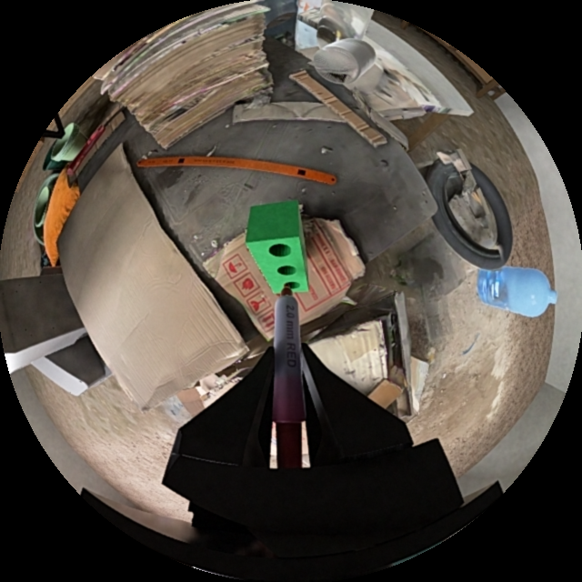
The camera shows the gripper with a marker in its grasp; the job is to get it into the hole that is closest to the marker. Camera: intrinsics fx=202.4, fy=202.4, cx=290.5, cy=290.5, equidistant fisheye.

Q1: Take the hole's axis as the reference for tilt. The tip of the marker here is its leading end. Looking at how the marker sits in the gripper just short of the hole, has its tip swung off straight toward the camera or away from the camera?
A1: Its tip has swung 17.2° away from the camera.
